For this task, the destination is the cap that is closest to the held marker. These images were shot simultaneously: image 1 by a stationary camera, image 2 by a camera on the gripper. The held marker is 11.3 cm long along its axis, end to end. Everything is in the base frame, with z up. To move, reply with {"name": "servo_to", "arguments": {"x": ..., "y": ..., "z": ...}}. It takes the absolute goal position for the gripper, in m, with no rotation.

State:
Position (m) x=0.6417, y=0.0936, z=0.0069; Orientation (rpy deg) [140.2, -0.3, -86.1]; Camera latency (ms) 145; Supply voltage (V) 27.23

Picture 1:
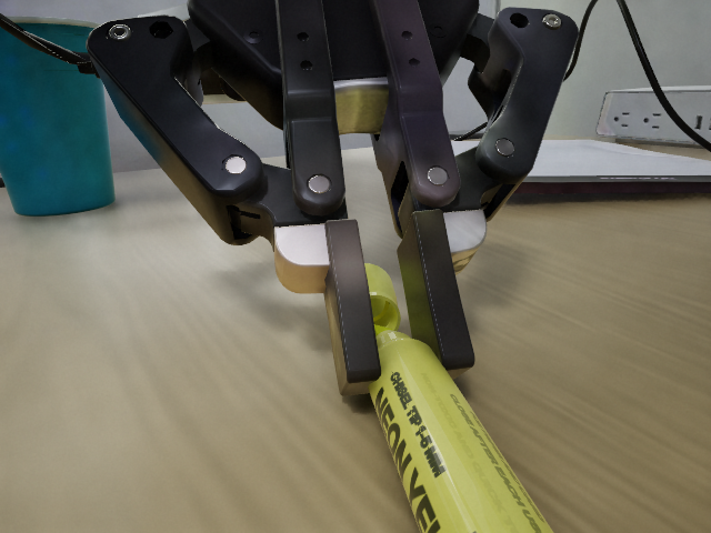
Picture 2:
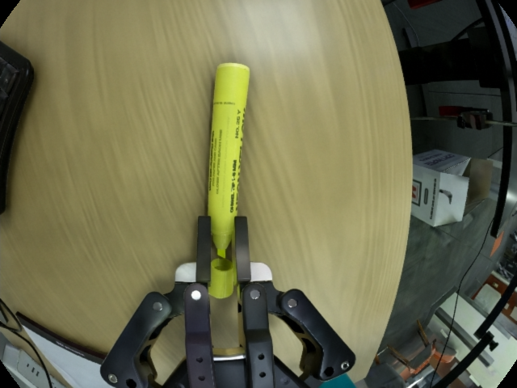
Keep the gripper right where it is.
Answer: {"name": "servo_to", "arguments": {"x": 0.6417, "y": 0.0936, "z": 0.0069}}
